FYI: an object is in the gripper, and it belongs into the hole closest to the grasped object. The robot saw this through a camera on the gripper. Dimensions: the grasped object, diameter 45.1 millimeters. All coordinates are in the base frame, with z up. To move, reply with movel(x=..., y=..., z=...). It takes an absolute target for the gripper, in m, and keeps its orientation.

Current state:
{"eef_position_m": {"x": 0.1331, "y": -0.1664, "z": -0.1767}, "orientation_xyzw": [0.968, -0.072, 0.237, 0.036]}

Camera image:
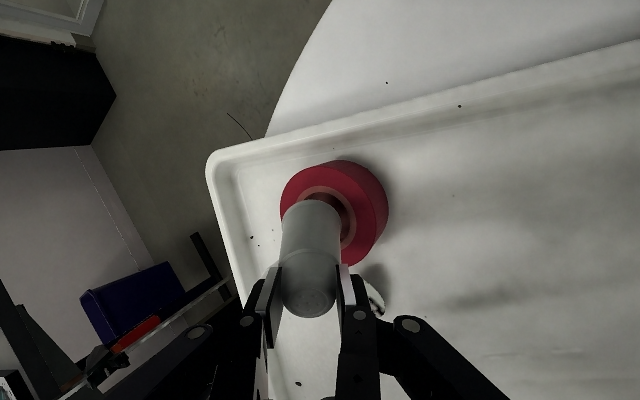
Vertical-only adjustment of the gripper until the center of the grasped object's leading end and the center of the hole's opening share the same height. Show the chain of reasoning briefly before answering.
Now at {"x": 0.1331, "y": -0.1664, "z": -0.1767}
Move by {"x": 0.0000, "y": 0.0000, "z": -0.0157}
x: 0.1331 + 0.0000 = 0.1331
y: -0.1664 + 0.0000 = -0.1664
z: -0.1767 - 0.0157 = -0.1924
Answer: movel(x=0.1331, y=-0.1664, z=-0.1924)
